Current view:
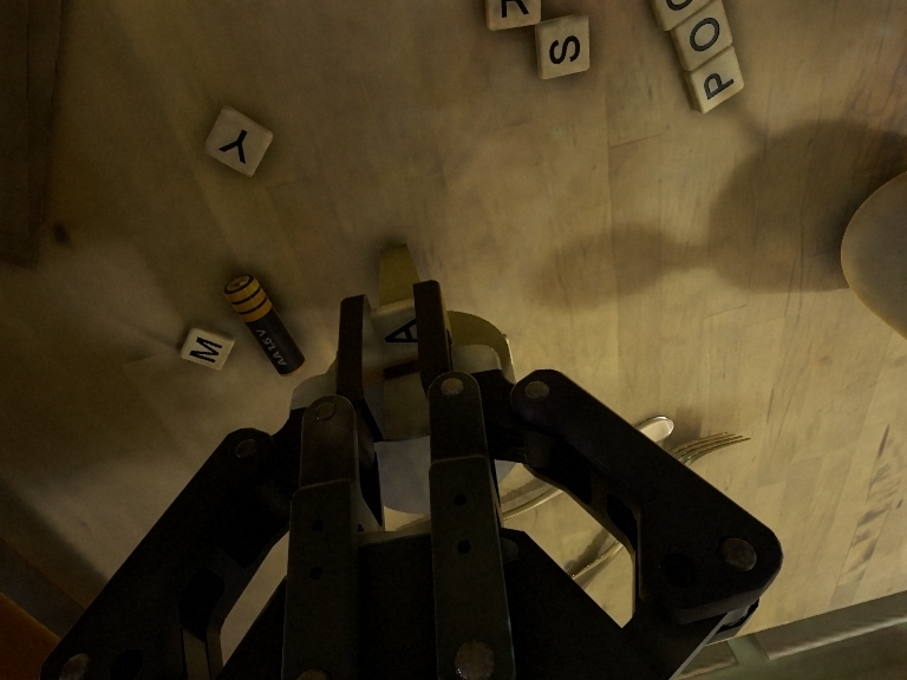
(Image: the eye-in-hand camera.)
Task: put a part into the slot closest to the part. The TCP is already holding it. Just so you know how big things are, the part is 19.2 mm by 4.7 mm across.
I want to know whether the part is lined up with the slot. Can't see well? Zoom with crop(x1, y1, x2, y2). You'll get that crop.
crop(360, 290, 500, 430)
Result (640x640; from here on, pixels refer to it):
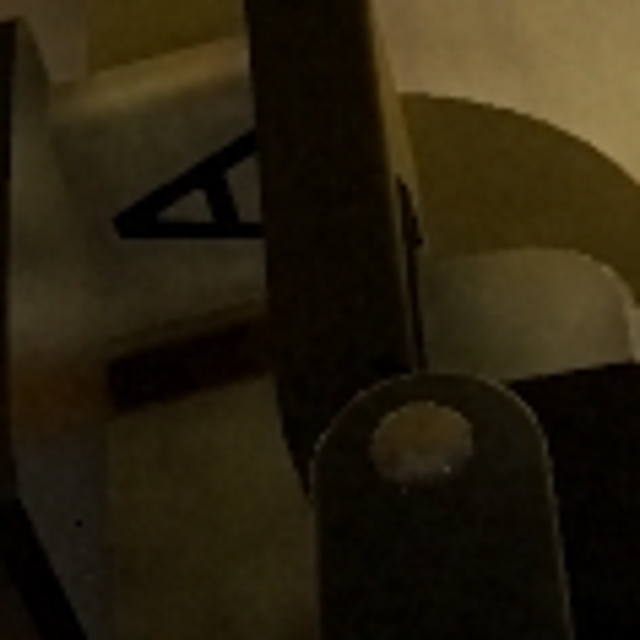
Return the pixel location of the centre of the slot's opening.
(242, 350)
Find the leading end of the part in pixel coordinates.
(221, 291)
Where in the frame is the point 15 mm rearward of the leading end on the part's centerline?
(169, 127)
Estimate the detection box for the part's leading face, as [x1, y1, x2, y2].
[83, 232, 361, 350]
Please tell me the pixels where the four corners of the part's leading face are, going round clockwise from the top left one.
(83, 304), (349, 232), (361, 277), (90, 350)
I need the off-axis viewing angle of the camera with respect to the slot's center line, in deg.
53 degrees
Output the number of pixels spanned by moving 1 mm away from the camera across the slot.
8.9
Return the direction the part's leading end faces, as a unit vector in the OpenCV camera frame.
[0.17, 0.72, 0.67]
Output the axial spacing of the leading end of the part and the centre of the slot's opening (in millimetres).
3 mm
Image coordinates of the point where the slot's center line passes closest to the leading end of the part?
(230, 316)
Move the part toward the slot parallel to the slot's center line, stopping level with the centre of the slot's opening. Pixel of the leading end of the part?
(233, 325)
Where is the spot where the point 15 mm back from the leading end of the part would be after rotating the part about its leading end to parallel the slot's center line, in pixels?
(160, 115)
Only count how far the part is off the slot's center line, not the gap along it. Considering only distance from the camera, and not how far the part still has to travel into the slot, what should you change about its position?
Move it closer to the camera
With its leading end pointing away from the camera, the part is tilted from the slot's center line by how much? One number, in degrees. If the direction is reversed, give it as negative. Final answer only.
6
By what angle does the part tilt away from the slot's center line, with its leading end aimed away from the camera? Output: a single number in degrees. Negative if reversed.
6
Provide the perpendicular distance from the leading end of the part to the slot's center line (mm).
3 mm
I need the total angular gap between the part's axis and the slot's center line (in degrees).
6 degrees
